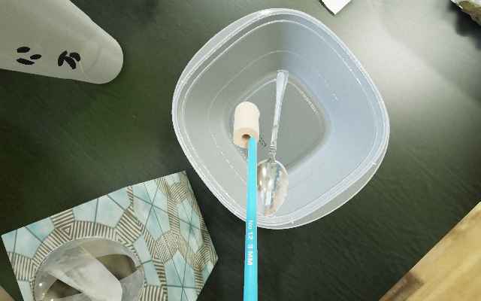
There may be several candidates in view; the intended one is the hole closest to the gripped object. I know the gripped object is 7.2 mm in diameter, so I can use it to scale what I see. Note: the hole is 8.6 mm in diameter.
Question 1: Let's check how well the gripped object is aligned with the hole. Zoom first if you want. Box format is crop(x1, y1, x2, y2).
crop(210, 100, 310, 200)
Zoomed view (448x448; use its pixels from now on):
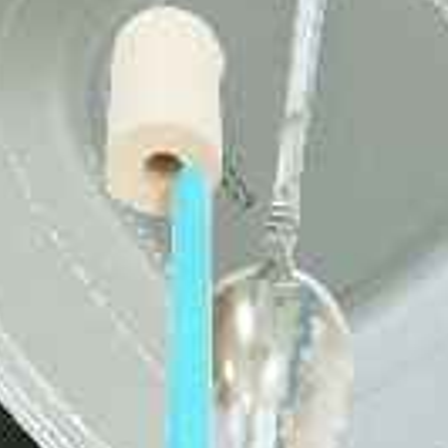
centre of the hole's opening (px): [163, 169]
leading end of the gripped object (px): [191, 178]
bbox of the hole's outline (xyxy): [142, 152, 184, 187]
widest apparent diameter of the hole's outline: 43 px
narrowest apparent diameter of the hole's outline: 35 px
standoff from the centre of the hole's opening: 2 mm
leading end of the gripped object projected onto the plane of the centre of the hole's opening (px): [191, 172]

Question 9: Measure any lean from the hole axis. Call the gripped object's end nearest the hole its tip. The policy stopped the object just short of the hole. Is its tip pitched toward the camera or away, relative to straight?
Its tip is pitched toward the camera.

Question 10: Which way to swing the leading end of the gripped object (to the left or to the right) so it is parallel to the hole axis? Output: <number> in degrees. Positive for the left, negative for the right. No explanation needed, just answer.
1
